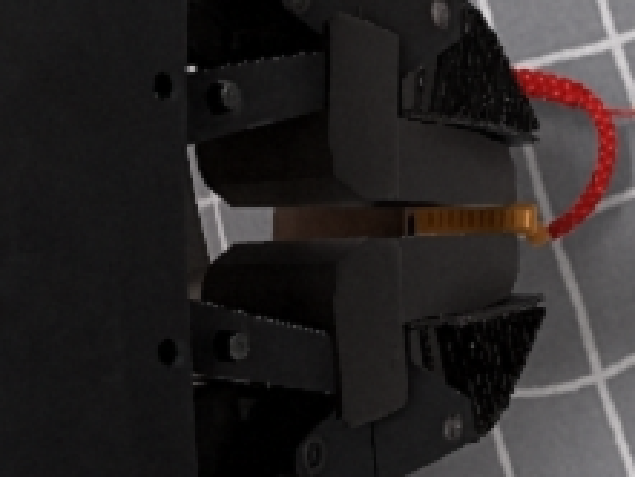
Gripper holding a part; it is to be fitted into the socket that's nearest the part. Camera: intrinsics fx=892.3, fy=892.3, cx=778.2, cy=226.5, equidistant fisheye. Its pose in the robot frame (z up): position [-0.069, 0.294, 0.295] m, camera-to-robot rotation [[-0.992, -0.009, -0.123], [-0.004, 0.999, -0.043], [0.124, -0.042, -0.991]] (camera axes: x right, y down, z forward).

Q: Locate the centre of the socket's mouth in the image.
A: [411, 231]
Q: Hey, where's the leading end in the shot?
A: [417, 219]
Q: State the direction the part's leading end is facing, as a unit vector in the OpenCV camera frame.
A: [-1.00, 0.00, 0.07]
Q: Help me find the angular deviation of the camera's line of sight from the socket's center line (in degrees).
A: 74
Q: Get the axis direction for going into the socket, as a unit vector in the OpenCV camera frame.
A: [-0.99, 0.00, -0.12]
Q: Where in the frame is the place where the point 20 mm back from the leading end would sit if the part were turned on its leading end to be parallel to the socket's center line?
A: [498, 219]
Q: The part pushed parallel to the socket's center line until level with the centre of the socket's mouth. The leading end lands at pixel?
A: [411, 219]
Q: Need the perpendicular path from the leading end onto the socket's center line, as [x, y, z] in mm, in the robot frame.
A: [0.0, 2.7, -0.2]
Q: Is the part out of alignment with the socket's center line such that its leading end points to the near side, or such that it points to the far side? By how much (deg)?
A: 11 degrees to the far side
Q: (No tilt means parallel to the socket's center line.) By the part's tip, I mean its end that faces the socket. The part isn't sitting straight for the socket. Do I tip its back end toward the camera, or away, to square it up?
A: Away
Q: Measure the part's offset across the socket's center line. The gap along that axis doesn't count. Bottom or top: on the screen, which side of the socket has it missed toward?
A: top
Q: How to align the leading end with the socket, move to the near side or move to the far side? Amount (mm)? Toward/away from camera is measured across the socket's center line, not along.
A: Unclear from this view: somewhere between 1 mm to the near side and 9 mm to the far side. A closer look or another angle would help.
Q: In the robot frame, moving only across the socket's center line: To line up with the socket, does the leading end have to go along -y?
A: No
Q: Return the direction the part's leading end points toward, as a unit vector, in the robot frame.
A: [0.98, 0.00, -0.20]
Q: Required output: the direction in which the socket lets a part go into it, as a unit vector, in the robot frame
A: [1.00, 0.01, 0.00]
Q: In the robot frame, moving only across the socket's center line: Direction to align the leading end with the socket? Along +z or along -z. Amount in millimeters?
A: Hard to tell from this view: somewhere between 6 mm -z and 5 mm +z. A closer look or another angle would help.
